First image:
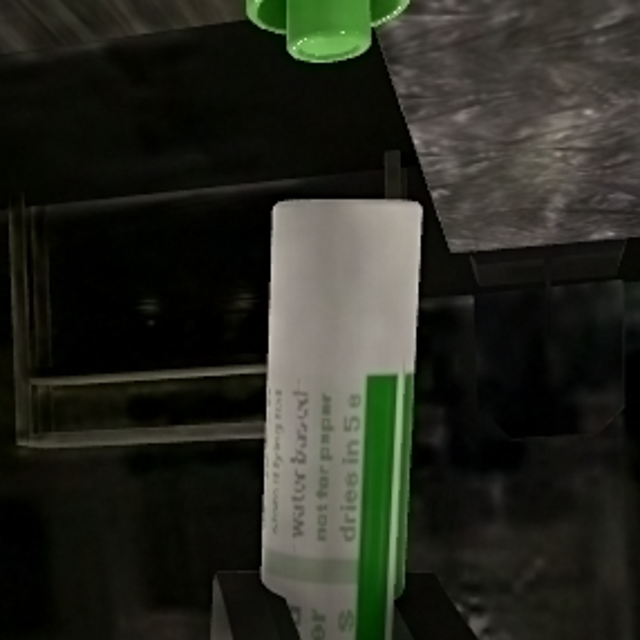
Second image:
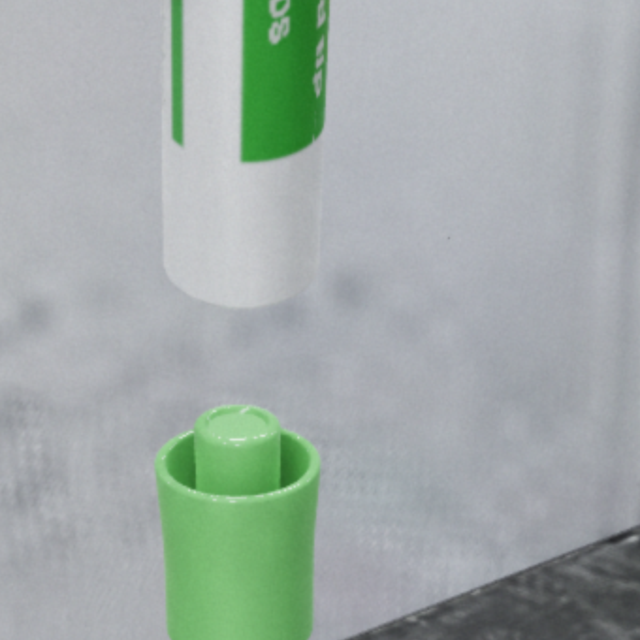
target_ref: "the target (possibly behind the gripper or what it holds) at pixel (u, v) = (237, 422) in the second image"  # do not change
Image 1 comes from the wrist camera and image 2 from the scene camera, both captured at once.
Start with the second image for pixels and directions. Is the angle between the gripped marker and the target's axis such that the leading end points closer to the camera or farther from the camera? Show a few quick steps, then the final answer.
Leading end at [241, 266]
20 mm back along its center line: [243, 109]
If it were straight, that would be at [239, 92]
The difference has a component of 13.3 px closer to the camera
At about 3.52 px/mm, that's 13.3 / 3.52 = 3.8 mm
Its rear end leans asin(3.8 / 20) = 11° that way, so its leading end points farther from the camera
Answer: Farther

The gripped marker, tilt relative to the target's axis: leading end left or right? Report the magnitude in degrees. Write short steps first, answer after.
Leading end at [241, 266]
20 mm back along its center line: [243, 109]
If it were straight, that would be at [239, 92]
The difference has a component of 4.1 px right
At about 9.53 px/mm, that's 4.1 / 9.53 = 0.4 mm
Its rear end leans asin(0.4 / 20) = 1° that way, so its leading end points left
Answer: 1 degree left

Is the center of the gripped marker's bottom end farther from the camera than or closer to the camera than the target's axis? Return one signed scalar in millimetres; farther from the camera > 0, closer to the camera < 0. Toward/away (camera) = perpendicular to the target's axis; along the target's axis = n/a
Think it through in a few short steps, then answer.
The second image: leading end at [241, 266], target at [237, 422]
The first image: leading end at [347, 202], target at [329, 49]
Let g be the gap along the axis, d the offset away from the second image's camera, and s the offset to the right in the second image
s ≈ 0.6 mm
In the second image it looks 16.9 mm out along the axis: 0.89 g + 0.46 d = 16.9
In the first image it looks 16.5 mm out along the axis: 0.95 g - 0.29 d + 0.15 s = 16.5
Solving: g = 17.9 mm, d = 2.1 mm
Answer: 2.1

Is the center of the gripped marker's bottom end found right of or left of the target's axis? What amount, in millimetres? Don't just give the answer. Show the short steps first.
Leading end at [241, 266], target at [237, 422]
Gap along the axis ≈ 18.0 mm
Pushed straight on, it lands at [242, 413]
Its miss has a component of 5.7 px right
Scale that way ≈ 8.95 px/mm
Offset = 5.7 / 8.95 = 0.6 mm
Answer: 0.6 mm right
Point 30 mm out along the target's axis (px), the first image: [336, 310]
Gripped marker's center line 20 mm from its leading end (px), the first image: [340, 377]
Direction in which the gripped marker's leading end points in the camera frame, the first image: [0.01, -0.98, -0.22]
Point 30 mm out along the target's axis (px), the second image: [234, 171]
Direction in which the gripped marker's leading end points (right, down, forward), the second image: [-0.02, 0.75, 0.67]
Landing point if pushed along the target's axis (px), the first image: [342, 43]

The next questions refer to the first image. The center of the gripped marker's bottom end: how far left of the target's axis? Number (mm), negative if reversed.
-1.6

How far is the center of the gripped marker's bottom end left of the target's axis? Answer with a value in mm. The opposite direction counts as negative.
-1.6
